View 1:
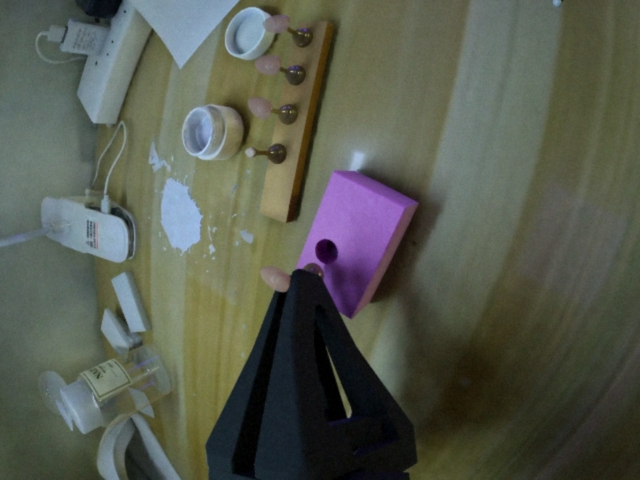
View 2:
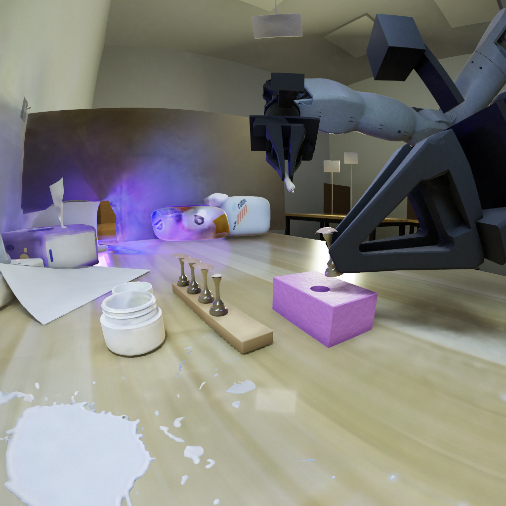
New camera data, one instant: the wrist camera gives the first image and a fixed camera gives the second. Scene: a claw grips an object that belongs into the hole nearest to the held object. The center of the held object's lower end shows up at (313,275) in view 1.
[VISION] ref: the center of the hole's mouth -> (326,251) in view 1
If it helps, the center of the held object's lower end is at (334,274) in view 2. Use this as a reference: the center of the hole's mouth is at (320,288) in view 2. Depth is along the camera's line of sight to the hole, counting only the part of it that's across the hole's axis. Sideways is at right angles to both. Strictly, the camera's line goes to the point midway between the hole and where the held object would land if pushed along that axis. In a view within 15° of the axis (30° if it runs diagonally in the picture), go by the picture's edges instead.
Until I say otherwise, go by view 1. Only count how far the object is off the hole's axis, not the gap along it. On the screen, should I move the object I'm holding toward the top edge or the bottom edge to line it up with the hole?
top

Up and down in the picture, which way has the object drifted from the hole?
Down

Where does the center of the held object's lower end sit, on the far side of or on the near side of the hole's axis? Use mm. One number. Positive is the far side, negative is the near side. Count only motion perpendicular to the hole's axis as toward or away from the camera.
5

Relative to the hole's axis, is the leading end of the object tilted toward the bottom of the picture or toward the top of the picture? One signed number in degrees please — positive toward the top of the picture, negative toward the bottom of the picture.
-13

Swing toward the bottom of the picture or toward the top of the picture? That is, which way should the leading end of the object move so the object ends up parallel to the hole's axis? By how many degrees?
13° up
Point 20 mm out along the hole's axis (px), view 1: (303,261)
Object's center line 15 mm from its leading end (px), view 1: (291,277)
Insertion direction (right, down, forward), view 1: [0.49, -0.18, 0.85]
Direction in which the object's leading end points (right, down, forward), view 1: [0.59, 0.03, 0.81]
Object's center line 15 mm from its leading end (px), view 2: (330,247)
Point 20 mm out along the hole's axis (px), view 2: (322,255)
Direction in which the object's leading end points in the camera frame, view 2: [0.23, 0.96, 0.15]
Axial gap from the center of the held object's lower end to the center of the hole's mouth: 10 mm
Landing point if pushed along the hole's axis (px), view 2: (333,292)
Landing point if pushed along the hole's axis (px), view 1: (325,269)

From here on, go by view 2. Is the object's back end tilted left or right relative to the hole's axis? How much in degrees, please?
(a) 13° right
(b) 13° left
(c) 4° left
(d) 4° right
b

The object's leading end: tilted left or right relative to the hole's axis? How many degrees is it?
13° right
